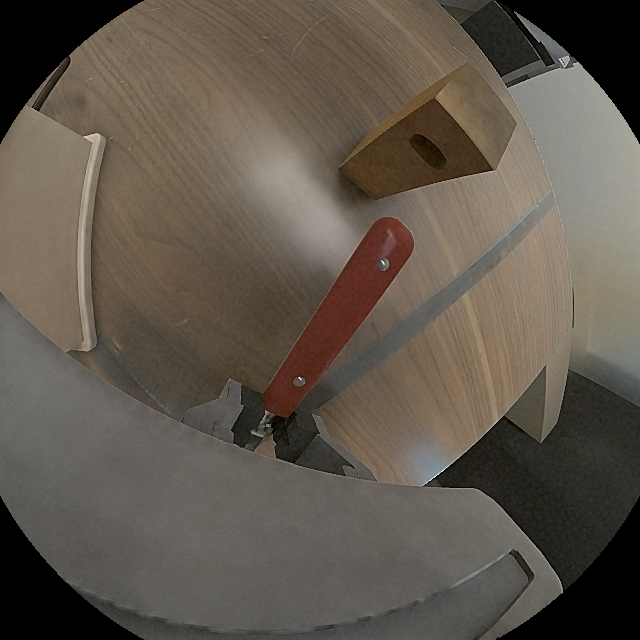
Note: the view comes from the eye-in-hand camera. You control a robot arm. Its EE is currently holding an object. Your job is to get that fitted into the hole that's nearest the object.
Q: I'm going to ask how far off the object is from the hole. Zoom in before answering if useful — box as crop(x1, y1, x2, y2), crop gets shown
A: crop(270, 100, 550, 380)
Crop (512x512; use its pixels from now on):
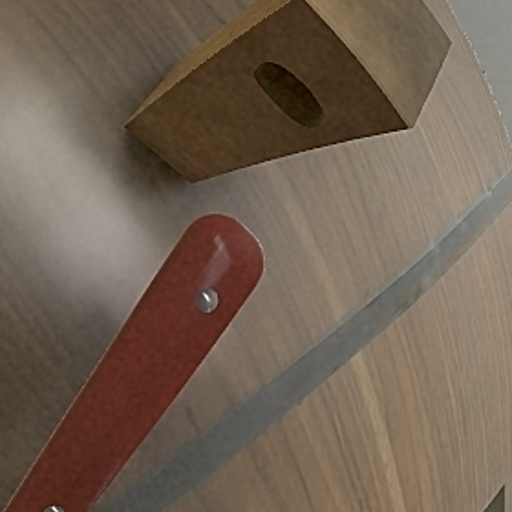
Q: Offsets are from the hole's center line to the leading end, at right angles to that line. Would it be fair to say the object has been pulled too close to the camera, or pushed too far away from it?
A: pushed
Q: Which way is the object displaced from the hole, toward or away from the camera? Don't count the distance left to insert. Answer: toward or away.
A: away
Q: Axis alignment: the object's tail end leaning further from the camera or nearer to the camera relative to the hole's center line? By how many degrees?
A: further, 4°
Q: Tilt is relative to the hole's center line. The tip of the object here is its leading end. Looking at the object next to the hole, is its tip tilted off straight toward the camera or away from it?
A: Its tip is tilted off toward the camera.
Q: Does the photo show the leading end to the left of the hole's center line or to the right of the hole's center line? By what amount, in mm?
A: right, 7.2 mm
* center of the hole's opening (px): [290, 95]
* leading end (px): [242, 227]
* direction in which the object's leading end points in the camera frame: [0.56, -0.82, -0.17]
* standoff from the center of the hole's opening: 33.5 mm
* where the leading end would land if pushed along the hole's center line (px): [316, 117]
